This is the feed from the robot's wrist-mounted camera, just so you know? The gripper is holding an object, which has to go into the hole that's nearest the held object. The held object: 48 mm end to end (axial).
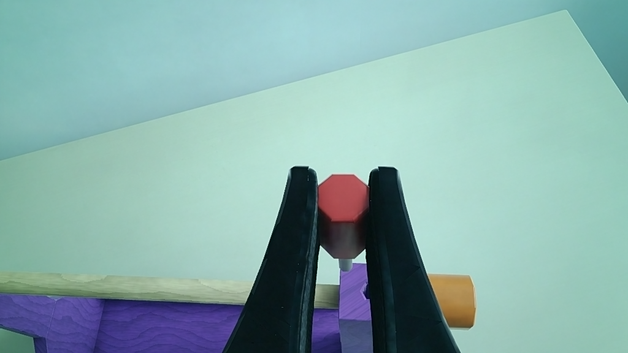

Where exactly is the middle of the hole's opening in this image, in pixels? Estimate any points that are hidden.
(370, 291)

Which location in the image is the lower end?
(345, 268)

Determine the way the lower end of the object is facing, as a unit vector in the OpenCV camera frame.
[0.07, 0.50, 0.86]

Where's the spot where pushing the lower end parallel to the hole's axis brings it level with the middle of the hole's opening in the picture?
(346, 298)

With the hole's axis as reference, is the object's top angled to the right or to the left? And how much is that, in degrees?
0°

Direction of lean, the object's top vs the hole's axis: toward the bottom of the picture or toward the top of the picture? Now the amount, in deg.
Up, 5°

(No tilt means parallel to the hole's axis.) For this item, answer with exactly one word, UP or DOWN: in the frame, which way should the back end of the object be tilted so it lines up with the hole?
DOWN

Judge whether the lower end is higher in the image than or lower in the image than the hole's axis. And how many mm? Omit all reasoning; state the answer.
Lower, 2.7 mm

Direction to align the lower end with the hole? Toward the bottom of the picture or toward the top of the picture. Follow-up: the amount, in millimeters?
Up, 2.7 mm

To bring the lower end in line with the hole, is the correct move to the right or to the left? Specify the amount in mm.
Right, 9.2 mm

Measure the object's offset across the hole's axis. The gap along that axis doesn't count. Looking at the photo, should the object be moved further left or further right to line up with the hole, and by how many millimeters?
Further right, 9.2 mm
